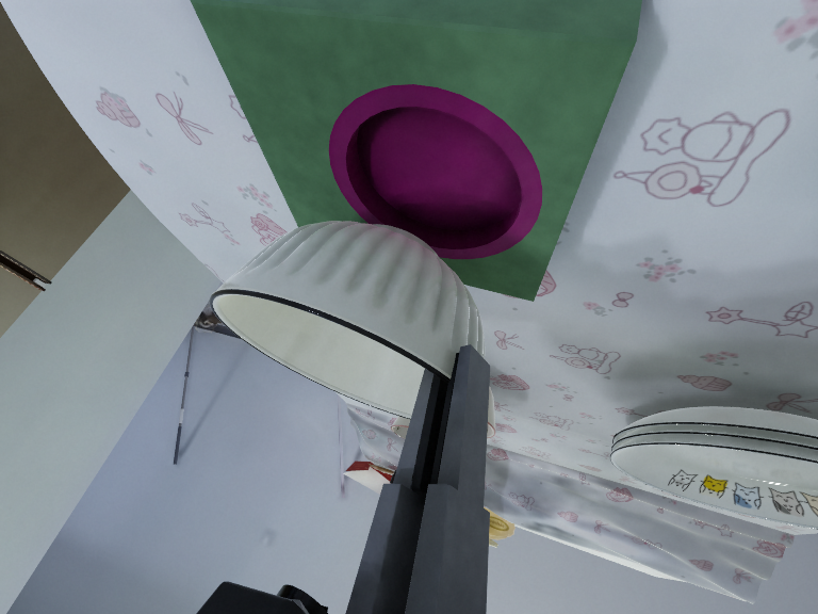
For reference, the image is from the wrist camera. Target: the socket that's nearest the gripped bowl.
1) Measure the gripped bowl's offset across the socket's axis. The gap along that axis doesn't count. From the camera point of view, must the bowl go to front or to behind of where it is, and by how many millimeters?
To front, 32.9 mm

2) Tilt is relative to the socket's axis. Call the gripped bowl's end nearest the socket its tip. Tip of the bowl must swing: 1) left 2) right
1

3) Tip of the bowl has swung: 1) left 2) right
2

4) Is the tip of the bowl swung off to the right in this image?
Yes.

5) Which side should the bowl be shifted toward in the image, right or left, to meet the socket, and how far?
Right, 1.4 mm

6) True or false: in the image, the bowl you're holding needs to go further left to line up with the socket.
False

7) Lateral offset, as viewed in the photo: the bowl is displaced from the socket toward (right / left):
Left

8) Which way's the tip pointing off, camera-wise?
Toward the camera.

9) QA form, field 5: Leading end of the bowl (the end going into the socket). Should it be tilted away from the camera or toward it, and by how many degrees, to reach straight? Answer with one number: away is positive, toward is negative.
2.6°

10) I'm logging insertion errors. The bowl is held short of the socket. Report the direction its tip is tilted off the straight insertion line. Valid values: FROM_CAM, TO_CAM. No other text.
TO_CAM
